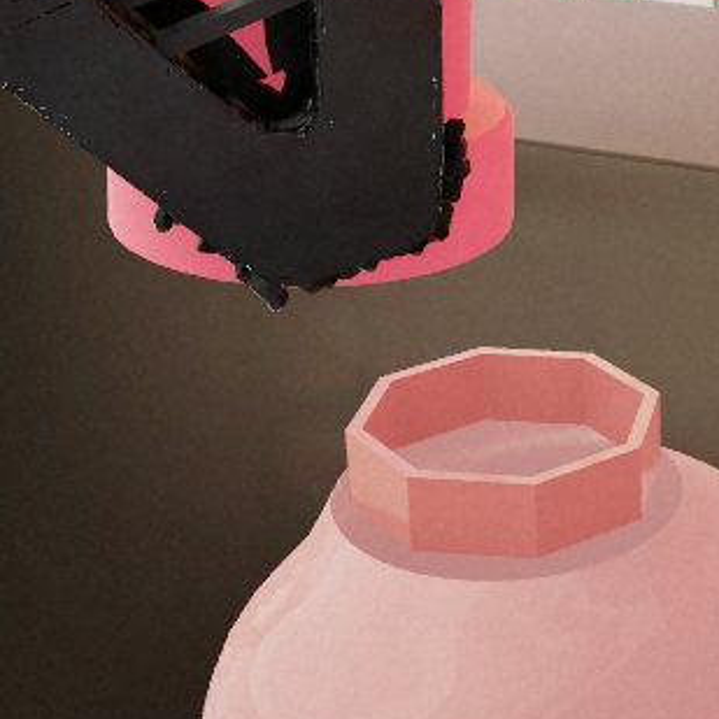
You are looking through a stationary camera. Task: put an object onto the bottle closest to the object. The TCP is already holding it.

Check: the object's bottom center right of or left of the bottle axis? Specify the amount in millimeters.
16.8 mm left

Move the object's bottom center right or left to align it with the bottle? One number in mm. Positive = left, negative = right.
-16.8

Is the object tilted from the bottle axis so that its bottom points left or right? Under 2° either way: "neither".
left

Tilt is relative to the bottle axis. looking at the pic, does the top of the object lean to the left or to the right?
right

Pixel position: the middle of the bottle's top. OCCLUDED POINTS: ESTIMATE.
(506, 410)

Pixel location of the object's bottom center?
(315, 212)

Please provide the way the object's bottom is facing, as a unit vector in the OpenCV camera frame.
[-0.07, 0.94, 0.33]

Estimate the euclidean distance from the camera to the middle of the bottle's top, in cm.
19.9 cm

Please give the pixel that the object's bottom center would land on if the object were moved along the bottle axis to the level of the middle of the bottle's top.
(330, 425)
